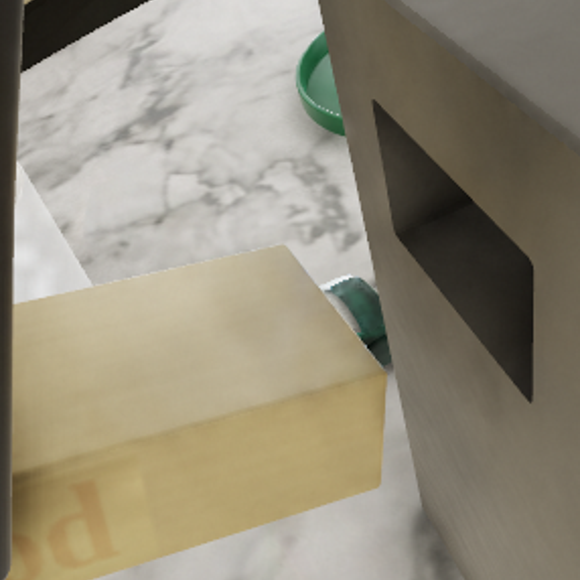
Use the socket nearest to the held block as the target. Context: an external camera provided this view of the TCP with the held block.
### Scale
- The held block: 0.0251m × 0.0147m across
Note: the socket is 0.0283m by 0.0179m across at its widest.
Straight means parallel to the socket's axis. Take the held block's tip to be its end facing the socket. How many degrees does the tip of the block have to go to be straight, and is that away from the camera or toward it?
11.5°, toward the camera
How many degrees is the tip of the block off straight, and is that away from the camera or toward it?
11.5°, away from the camera
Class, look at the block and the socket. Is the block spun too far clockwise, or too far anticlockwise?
anticlockwise
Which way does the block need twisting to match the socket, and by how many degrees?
Clockwise, 6.8°
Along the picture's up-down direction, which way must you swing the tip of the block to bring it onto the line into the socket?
Upward
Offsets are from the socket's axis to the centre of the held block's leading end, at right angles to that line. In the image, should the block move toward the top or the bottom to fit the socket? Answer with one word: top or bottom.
top
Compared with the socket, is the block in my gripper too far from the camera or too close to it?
It's too far from the camera.
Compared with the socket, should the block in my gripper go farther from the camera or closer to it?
It should go closer to the camera.
